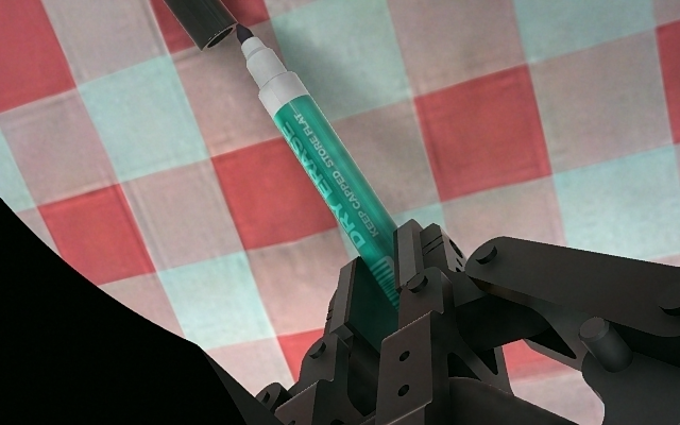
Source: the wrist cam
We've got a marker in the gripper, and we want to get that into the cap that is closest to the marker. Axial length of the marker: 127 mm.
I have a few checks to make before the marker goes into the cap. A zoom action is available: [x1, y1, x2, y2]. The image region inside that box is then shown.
[190, 0, 300, 110]
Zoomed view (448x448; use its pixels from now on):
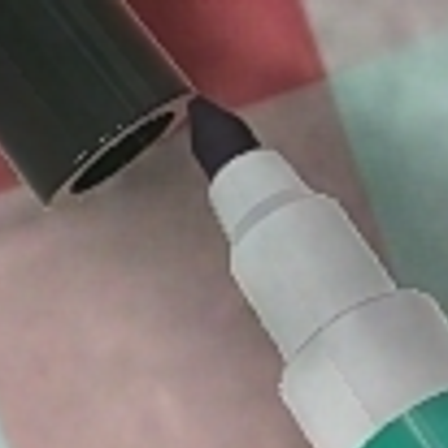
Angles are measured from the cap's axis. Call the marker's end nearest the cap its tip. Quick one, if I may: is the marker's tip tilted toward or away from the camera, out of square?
Away
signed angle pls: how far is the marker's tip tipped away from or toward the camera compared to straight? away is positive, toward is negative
+21°
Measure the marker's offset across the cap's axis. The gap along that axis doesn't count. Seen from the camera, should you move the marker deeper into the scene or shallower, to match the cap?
Deeper
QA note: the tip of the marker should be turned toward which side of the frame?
Left
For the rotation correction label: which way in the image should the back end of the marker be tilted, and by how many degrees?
Right, 4°
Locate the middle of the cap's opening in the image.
[122, 152]
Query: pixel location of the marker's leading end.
[194, 100]
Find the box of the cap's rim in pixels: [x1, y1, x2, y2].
[71, 112, 173, 193]
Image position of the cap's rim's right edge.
[173, 113]
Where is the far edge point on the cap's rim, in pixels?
[130, 161]
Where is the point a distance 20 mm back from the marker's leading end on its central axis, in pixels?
[317, 286]
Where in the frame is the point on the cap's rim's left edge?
[71, 192]
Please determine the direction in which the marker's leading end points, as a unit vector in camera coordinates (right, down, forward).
[-0.53, -0.83, 0.18]
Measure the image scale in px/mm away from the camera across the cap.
2.1
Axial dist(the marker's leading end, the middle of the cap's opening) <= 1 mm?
yes
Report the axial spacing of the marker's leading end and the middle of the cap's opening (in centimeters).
0.09
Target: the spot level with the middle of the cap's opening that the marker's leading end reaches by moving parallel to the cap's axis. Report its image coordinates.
[187, 91]
